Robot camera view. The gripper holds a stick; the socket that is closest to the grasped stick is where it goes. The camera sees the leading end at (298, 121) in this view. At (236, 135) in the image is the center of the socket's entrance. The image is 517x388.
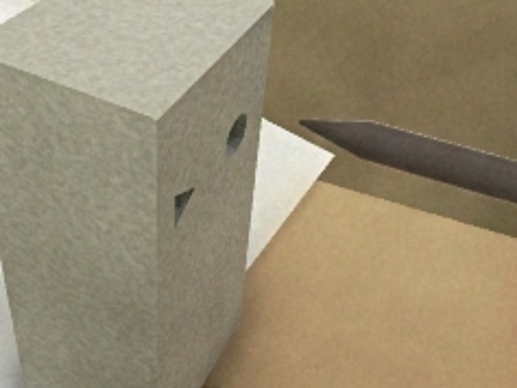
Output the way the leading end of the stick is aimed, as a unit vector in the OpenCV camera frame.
[-0.94, -0.24, 0.26]

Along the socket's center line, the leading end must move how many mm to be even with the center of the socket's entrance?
11.5 mm

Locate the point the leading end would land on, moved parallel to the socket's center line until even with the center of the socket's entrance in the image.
(249, 104)

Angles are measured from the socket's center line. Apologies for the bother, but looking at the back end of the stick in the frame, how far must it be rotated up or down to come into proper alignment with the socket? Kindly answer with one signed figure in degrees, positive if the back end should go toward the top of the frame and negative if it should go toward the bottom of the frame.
-3°

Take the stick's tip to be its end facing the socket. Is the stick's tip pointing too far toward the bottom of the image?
Yes

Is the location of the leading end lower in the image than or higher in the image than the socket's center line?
Higher

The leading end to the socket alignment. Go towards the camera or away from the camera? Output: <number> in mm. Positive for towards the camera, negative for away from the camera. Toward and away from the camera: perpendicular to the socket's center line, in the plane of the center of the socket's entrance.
1.2

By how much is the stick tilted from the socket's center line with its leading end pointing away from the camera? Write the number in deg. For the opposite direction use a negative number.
2
